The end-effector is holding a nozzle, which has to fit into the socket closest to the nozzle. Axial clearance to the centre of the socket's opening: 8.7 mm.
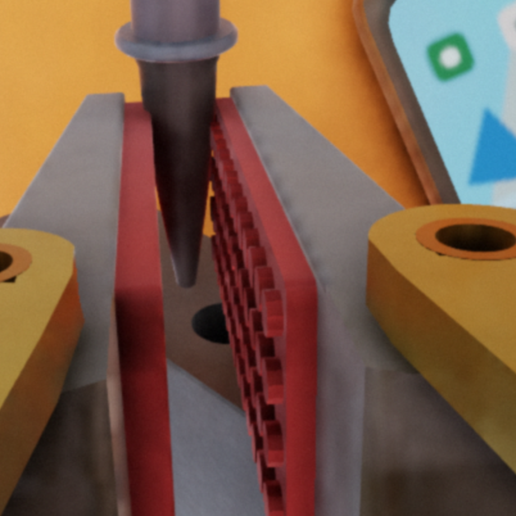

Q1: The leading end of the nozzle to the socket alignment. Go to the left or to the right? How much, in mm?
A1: Right, 5.4 mm

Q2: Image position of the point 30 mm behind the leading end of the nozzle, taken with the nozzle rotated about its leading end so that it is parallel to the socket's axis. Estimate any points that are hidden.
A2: (180, 59)

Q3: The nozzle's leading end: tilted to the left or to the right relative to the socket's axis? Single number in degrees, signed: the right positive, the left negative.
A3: 0.7

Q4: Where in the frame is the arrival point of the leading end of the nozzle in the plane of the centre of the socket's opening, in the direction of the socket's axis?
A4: (188, 339)

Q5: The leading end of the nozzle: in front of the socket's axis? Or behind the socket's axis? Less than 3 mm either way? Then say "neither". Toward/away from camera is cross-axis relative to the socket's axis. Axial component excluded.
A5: In front

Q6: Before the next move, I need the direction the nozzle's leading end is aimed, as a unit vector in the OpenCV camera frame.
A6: [0.04, 0.86, 0.51]

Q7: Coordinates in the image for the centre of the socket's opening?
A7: (227, 322)

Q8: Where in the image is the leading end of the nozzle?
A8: (186, 284)

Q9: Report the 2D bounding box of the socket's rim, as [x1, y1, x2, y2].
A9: [191, 302, 263, 344]

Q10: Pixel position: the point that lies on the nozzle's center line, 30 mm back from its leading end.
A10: (177, 59)

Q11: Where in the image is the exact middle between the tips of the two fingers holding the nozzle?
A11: (182, 189)
